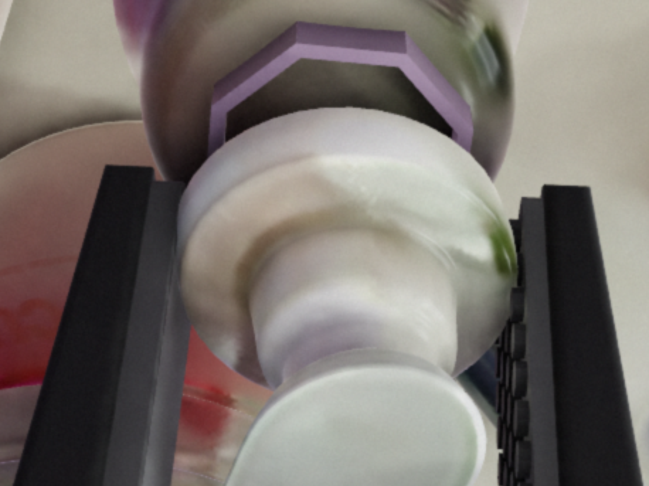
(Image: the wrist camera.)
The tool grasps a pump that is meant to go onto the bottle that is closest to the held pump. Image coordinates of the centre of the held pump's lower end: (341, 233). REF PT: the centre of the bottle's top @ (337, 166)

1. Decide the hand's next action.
Swing the pump's rear end 11° closer to the camera, pivoting on its leading end. Shift the pump 0.54 cm closer to the camera. Then guide it straight on.
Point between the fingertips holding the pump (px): (345, 261)
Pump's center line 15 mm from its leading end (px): (343, 349)
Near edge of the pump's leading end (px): (339, 102)
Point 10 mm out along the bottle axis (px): (338, 219)
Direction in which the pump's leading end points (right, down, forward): [-0.06, -0.60, 0.80]
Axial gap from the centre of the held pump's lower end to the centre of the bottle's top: 0.34 cm
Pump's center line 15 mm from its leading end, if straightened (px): (343, 322)
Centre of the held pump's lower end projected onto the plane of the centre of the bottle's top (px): (341, 215)
